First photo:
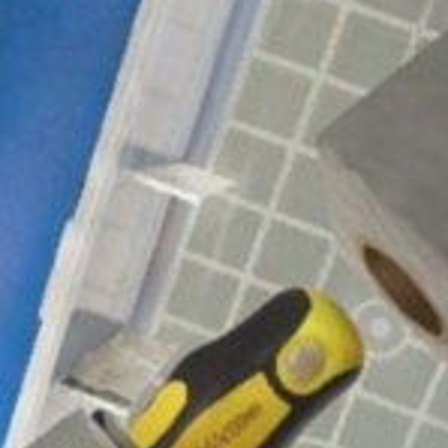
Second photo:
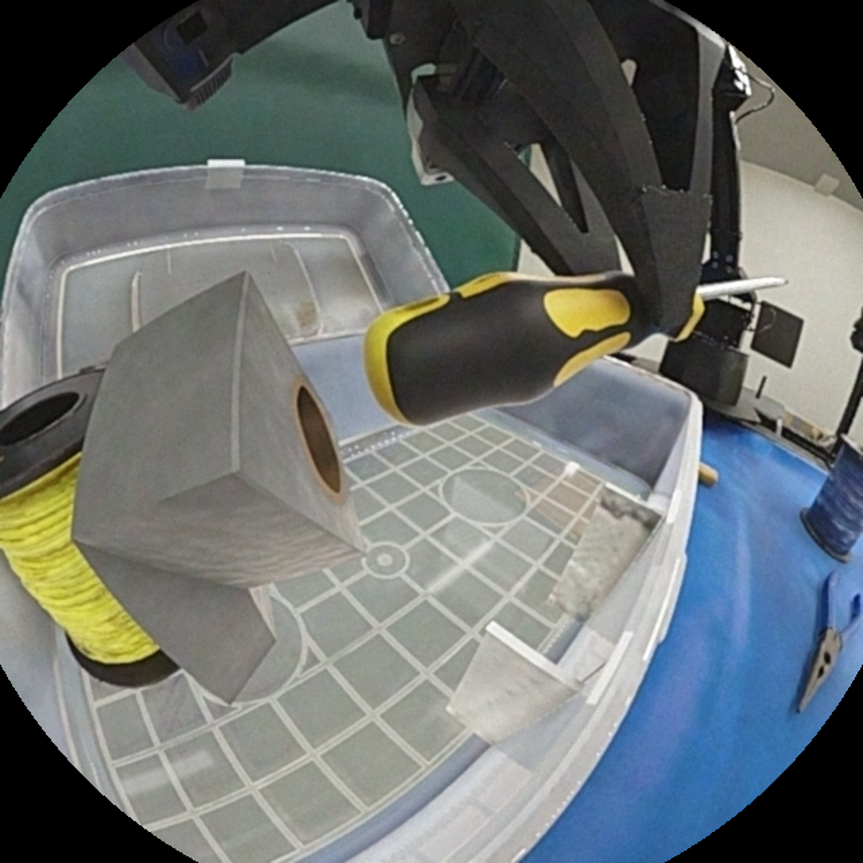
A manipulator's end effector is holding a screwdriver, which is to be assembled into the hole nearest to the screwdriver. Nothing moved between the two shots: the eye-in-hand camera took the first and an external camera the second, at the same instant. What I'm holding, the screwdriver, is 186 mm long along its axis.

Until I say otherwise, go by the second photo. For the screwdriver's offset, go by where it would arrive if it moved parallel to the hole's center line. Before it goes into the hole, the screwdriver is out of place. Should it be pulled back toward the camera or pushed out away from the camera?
Pushed out
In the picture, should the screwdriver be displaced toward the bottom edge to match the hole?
Yes
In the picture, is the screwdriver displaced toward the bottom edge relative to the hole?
No
